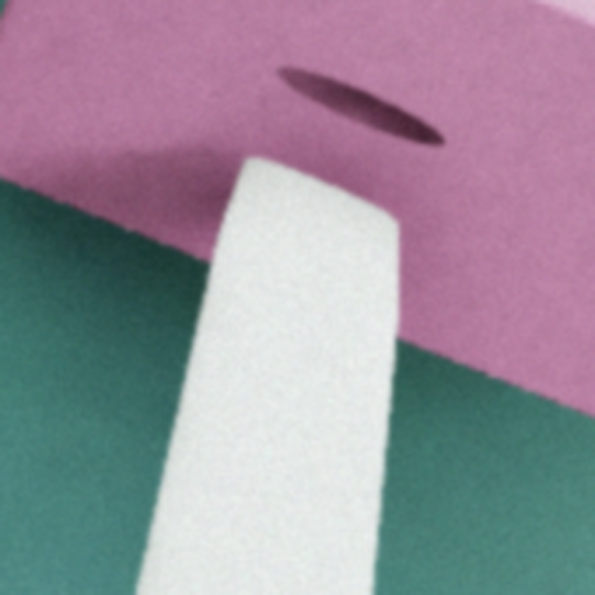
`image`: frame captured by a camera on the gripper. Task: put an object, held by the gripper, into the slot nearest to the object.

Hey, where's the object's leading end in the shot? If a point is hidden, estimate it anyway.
(322, 185)
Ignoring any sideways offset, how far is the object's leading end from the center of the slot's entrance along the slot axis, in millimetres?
6.6 mm
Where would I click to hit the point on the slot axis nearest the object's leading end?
(357, 133)
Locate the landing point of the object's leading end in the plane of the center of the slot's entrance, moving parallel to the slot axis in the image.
(326, 158)
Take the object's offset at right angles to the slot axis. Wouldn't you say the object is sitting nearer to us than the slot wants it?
No
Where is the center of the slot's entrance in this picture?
(361, 106)
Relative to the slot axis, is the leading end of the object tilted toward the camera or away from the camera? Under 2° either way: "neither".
neither
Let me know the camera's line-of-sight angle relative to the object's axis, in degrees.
24°
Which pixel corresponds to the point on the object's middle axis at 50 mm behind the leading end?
(284, 437)
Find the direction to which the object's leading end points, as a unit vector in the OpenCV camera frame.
[0.07, -0.44, 0.89]
